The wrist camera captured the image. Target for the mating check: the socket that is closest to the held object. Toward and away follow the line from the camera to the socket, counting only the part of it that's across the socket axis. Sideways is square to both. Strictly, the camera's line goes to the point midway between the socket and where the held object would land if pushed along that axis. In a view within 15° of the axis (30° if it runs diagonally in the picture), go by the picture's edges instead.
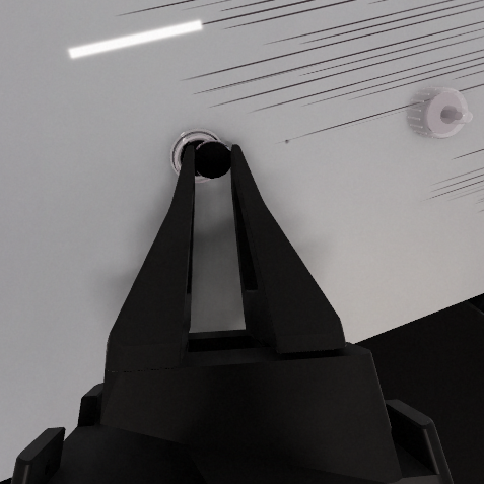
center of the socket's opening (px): (199, 159)
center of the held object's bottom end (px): (212, 158)
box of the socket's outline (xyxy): [177, 138, 220, 180]
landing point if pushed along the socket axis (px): (211, 156)
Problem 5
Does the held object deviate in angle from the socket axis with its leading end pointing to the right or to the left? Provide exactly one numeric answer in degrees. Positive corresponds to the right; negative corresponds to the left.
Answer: 7
